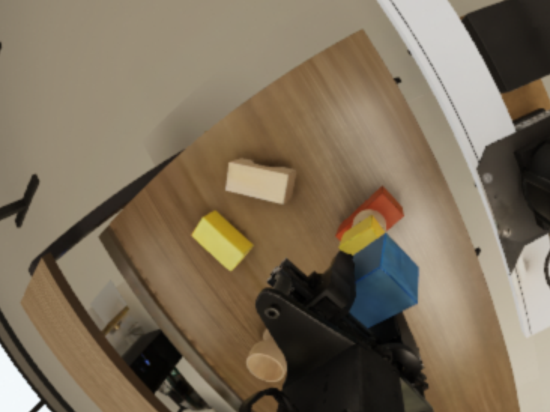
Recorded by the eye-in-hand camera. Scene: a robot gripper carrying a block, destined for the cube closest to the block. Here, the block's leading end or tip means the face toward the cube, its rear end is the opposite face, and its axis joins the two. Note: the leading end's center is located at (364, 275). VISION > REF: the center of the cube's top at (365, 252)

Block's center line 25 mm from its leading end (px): (356, 303)
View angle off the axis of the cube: 24°
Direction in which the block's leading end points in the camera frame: [0.24, -0.53, 0.81]
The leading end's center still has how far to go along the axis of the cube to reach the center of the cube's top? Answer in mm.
Can't tell exactly from this far: roughly 20 to 43 mm. A closer look would help.
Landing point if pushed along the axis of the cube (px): (367, 249)
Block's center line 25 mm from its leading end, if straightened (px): (361, 297)
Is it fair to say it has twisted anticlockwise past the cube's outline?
Yes
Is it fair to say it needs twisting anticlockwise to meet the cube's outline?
No
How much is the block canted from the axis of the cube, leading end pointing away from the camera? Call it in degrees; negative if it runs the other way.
-12
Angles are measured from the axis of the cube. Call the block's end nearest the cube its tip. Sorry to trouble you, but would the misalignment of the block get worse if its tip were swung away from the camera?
No
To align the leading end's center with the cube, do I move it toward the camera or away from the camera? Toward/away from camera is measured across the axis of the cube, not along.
Away
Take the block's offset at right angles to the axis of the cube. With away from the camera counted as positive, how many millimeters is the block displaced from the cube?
-2.6 mm
